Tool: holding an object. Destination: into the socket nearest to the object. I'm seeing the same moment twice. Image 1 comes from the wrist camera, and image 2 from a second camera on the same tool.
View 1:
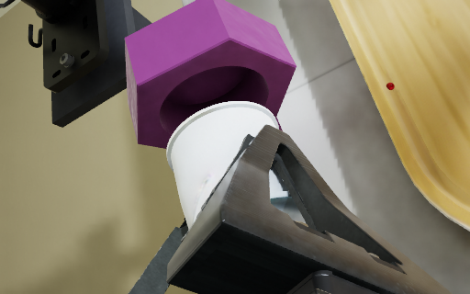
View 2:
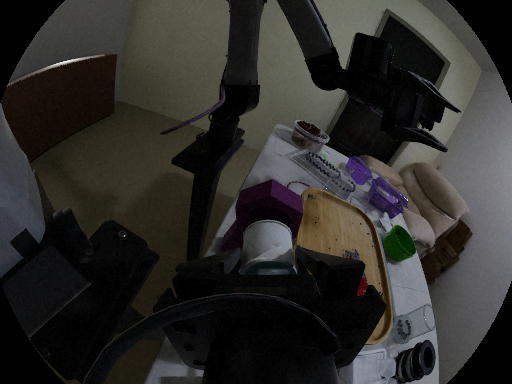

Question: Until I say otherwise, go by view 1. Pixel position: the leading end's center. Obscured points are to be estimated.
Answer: (223, 143)

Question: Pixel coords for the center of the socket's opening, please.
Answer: (215, 107)

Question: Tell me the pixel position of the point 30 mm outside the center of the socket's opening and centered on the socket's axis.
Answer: (235, 160)

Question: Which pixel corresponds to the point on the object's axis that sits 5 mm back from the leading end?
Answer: (226, 152)

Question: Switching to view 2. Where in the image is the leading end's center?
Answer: (267, 237)

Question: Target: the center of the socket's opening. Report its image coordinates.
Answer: (267, 223)

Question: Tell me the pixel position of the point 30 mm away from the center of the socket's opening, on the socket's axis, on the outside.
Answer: (265, 246)

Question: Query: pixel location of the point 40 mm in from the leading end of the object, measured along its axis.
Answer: (267, 271)

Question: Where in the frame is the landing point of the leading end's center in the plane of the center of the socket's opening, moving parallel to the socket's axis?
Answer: (269, 220)

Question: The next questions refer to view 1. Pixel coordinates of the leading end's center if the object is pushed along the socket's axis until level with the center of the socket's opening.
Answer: (208, 102)

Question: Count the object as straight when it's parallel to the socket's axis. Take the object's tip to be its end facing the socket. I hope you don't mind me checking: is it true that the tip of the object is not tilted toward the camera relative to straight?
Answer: Yes

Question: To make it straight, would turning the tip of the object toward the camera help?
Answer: Yes

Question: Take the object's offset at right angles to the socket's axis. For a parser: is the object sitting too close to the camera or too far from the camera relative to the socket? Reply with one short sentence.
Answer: It is too close to the camera.

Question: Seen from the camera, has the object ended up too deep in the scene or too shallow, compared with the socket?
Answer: Too shallow

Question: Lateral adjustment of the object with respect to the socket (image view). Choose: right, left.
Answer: Right

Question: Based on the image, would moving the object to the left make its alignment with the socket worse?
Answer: Yes
